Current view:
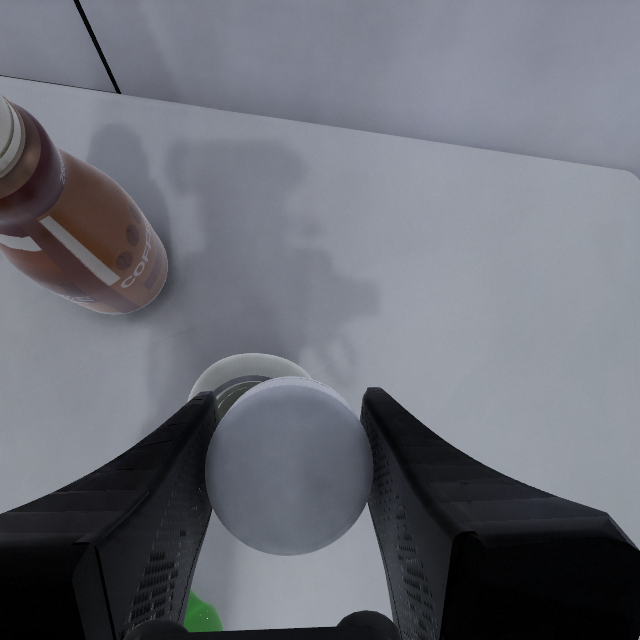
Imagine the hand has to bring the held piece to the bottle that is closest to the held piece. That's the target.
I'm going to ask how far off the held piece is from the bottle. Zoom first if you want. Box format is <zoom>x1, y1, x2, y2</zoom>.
<zoom>150, 250, 490, 590</zoom>
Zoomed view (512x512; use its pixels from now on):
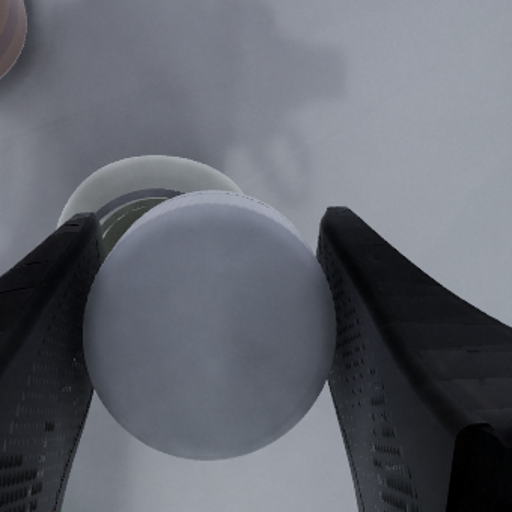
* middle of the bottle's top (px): (154, 276)
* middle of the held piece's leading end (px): (212, 302)
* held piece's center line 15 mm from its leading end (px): (210, 328)
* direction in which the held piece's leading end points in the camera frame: [-0.05, 0.03, 1.00]
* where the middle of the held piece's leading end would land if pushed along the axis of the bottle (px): (208, 293)
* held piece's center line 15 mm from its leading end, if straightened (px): (219, 315)
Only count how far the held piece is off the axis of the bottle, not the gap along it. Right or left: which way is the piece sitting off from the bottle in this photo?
right
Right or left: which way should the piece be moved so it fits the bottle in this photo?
left
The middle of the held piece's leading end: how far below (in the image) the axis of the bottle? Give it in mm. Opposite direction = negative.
3.3
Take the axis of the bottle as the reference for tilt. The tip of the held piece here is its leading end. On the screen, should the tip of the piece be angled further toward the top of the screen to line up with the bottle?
No
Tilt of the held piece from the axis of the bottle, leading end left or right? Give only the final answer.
right
